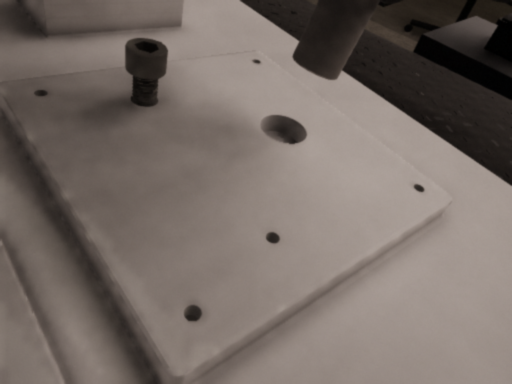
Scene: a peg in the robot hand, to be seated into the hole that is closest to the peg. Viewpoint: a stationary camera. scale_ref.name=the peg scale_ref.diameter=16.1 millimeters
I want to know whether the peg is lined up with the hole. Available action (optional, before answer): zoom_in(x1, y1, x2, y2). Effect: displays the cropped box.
zoom_in(170, 0, 420, 250)
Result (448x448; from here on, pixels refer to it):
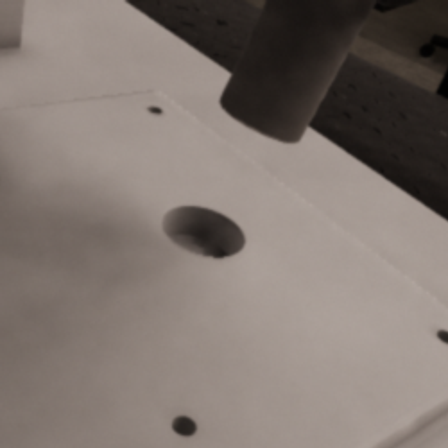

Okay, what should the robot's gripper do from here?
Tilt the peg's top 8 deg left and 11 deg closer to the camera, pivoting on its leading end. Shift the peg 3.4 mm left. Then push it straight in.

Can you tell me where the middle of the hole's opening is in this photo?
(203,230)

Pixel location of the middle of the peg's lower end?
(258,122)

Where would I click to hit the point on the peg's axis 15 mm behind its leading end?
(300,40)

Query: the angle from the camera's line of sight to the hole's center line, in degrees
58

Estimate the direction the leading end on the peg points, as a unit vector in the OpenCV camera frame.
[-0.40, 0.77, 0.51]

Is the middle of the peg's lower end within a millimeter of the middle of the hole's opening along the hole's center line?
No

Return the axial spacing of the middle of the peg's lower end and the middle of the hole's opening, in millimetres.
24.5

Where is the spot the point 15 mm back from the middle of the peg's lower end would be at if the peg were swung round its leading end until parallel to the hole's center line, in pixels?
(287,38)

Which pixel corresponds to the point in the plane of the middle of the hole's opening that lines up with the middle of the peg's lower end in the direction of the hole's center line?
(219,234)

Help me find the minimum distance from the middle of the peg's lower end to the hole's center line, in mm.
3.4
